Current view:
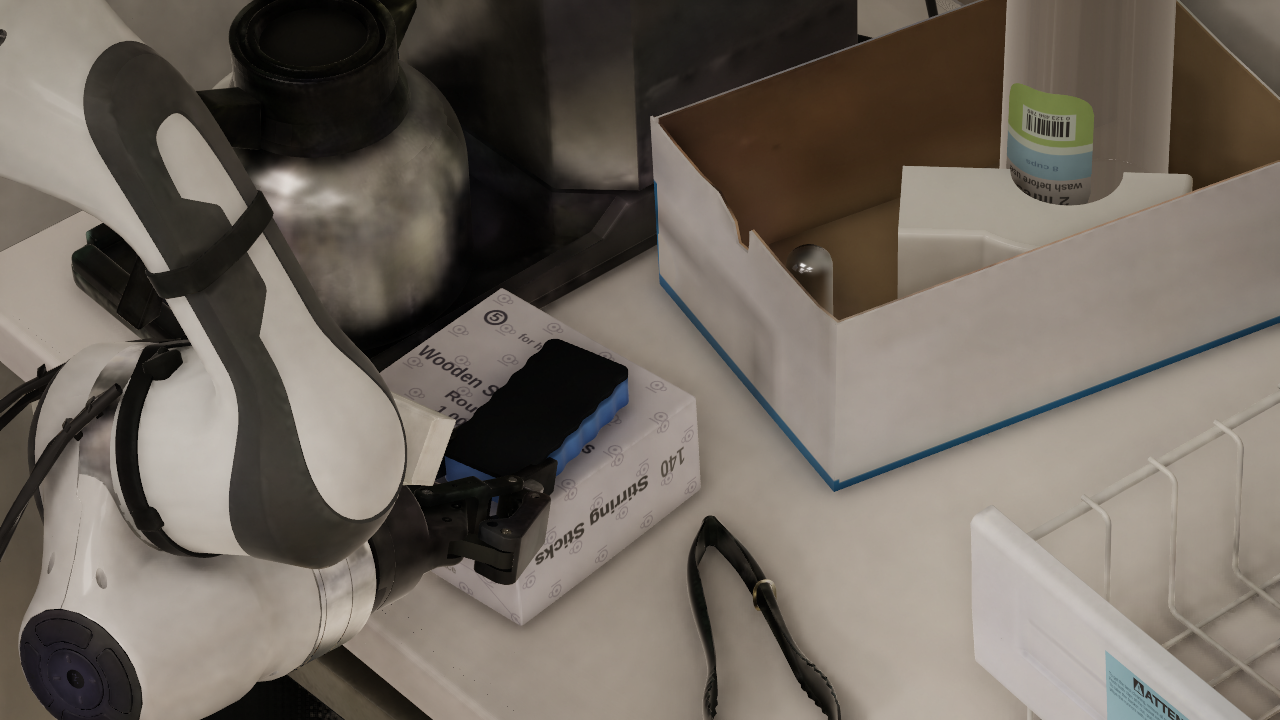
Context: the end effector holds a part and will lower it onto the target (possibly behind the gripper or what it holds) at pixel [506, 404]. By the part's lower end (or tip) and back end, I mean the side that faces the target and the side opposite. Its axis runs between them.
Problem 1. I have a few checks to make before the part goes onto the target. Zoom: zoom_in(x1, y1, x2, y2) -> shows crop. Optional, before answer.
zoom_in(90, 0, 810, 720)
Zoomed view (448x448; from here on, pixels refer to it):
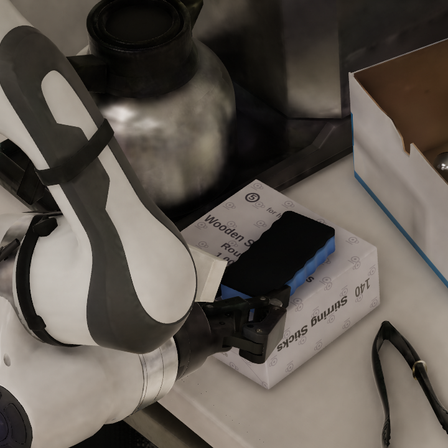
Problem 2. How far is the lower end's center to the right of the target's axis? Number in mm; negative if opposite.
15.4
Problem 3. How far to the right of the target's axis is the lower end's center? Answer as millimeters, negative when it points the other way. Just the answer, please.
15.4
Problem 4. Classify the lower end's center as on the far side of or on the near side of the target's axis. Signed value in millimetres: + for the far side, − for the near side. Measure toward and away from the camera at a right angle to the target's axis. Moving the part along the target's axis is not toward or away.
-32.0
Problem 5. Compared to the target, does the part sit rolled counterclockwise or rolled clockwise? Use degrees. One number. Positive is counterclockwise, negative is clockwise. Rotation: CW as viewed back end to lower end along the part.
9
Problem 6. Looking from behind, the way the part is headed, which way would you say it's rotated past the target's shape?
Counterclockwise.
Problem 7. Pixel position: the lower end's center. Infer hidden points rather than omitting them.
(278, 273)
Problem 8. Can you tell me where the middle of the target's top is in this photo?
(259, 251)
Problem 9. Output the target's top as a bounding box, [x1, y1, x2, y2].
[141, 177, 377, 331]
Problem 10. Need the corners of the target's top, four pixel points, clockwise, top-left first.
(141, 257), (256, 177), (377, 246), (262, 331)
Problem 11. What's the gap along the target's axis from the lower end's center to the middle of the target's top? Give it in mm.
1.8 mm
